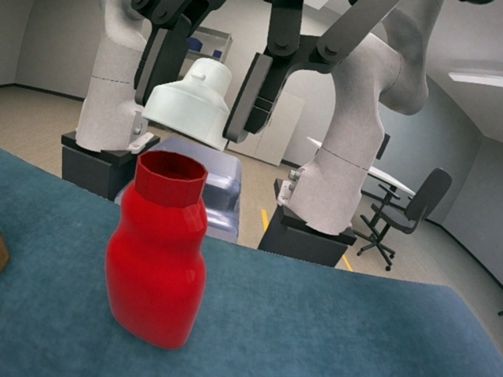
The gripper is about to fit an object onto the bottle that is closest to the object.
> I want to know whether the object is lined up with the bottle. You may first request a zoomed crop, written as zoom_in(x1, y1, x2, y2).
zoom_in(60, 30, 280, 250)
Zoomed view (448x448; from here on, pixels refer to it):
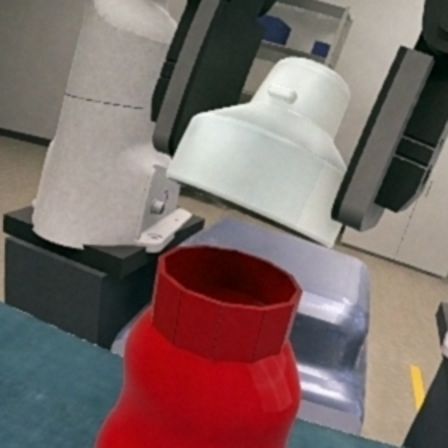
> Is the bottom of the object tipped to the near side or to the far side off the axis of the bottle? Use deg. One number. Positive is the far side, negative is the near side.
-16
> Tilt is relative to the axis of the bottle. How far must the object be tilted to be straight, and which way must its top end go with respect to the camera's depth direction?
16 degrees, top end toward the camera
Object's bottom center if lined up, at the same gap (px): (246, 211)
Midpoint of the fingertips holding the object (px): (271, 161)
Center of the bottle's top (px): (230, 273)
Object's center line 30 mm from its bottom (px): (304, 96)
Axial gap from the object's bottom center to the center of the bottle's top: 15 mm
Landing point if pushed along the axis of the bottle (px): (232, 274)
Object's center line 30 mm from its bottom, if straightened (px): (288, 83)
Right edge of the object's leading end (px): (329, 248)
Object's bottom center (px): (247, 212)
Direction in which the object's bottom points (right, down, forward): [-0.41, 0.91, 0.06]
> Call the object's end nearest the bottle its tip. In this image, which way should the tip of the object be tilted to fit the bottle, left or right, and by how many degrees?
Right, 9 degrees
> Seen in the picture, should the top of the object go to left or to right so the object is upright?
left
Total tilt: 18 degrees
